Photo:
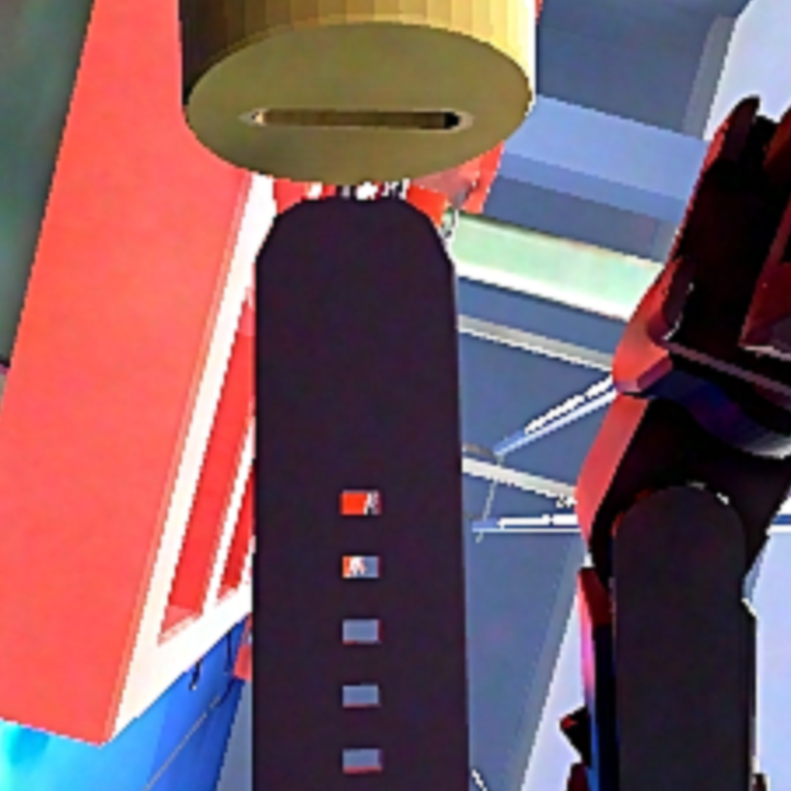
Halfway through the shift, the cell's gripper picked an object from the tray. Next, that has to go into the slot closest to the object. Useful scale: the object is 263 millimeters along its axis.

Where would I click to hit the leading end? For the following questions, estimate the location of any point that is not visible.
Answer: (353, 201)

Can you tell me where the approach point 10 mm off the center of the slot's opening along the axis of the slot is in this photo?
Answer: (362, 213)

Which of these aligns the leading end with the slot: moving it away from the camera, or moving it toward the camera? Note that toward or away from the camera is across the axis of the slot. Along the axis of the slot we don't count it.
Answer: Away

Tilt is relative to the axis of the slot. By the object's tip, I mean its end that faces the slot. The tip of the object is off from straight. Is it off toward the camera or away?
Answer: away

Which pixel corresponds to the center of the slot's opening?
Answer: (358, 118)

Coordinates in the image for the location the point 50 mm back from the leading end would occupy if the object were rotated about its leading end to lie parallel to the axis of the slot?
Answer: (372, 700)

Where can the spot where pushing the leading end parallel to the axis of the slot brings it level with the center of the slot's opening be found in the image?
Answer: (348, 92)

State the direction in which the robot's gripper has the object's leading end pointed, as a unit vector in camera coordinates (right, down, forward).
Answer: [-0.03, -1.00, 0.01]

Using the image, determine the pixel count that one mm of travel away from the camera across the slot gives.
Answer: 4.4

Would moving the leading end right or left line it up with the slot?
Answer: Right

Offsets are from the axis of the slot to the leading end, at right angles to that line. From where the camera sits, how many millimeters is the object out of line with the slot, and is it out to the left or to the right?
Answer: 1 mm, to the left

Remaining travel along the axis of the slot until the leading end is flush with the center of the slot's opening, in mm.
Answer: 11 mm
